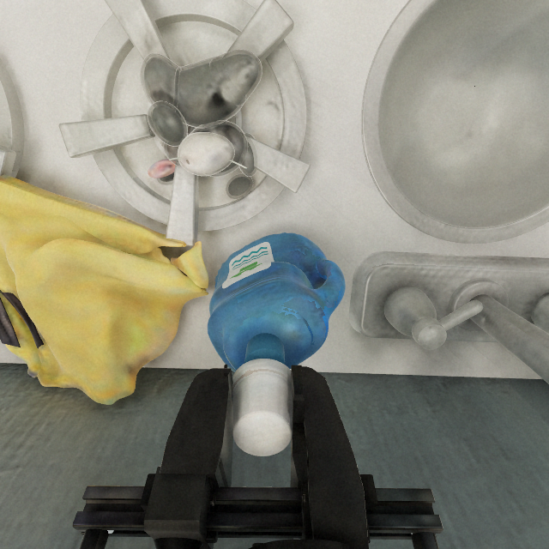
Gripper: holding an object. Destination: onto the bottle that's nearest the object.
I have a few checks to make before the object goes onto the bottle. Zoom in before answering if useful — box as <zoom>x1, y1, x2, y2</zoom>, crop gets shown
<zoom>220, 330, 350, 460</zoom>
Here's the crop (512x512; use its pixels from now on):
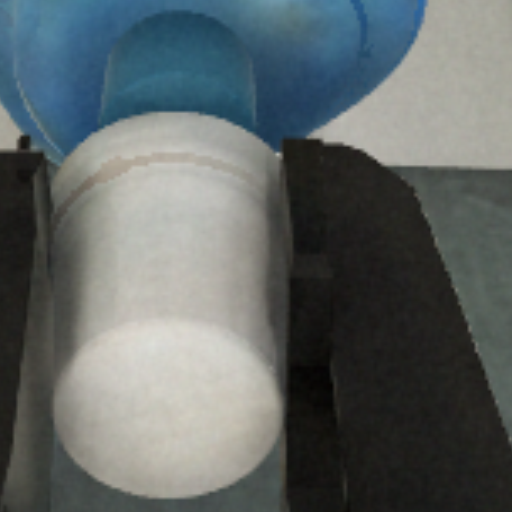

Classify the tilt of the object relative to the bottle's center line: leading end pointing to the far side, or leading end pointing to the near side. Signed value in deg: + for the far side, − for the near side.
-2.8

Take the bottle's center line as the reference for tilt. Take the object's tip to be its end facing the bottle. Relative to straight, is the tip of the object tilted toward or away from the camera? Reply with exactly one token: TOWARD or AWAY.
TOWARD

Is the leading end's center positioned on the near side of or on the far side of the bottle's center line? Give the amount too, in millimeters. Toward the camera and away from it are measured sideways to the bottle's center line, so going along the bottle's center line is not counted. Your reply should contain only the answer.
far side, 7 mm

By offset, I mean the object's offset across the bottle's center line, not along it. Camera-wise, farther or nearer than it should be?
Farther
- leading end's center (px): (173,217)
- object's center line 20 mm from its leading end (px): (169,377)
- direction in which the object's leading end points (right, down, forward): [-0.01, -0.37, 0.93]
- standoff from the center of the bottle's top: 1 mm
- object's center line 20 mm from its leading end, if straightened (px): (167,368)
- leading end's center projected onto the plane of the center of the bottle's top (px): (174,208)
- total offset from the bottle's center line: 7 mm
